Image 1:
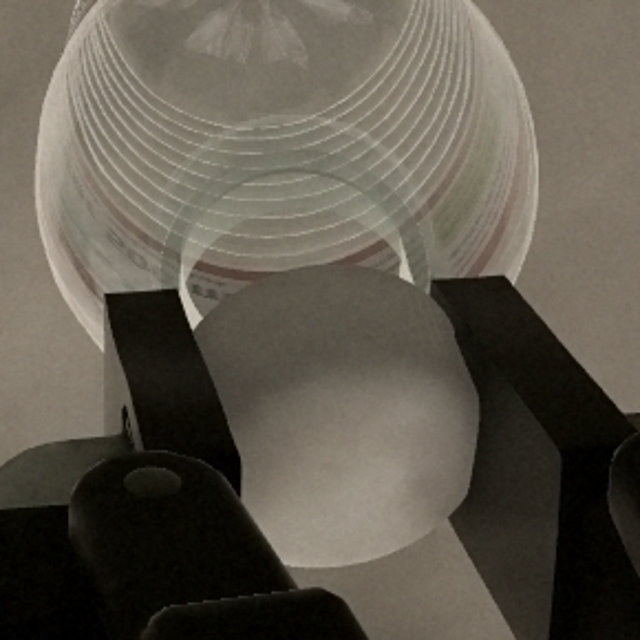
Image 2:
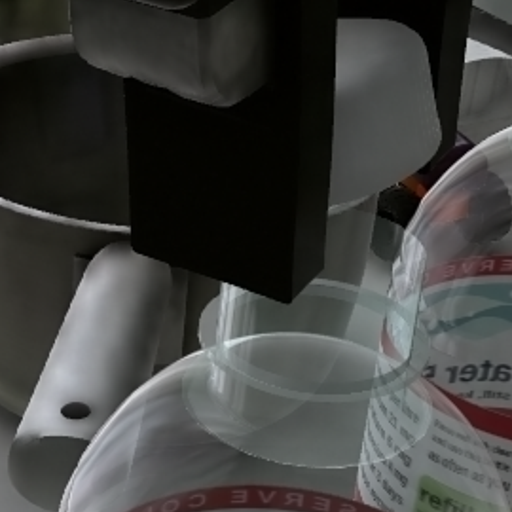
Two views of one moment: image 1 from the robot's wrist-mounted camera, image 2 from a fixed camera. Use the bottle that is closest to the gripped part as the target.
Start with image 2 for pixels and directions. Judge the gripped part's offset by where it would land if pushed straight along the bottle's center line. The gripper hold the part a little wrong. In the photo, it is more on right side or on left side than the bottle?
Left side
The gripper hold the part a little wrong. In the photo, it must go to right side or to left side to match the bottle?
Right side
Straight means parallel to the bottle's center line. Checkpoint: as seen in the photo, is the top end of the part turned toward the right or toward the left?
left
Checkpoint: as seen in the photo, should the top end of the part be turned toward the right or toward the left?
right
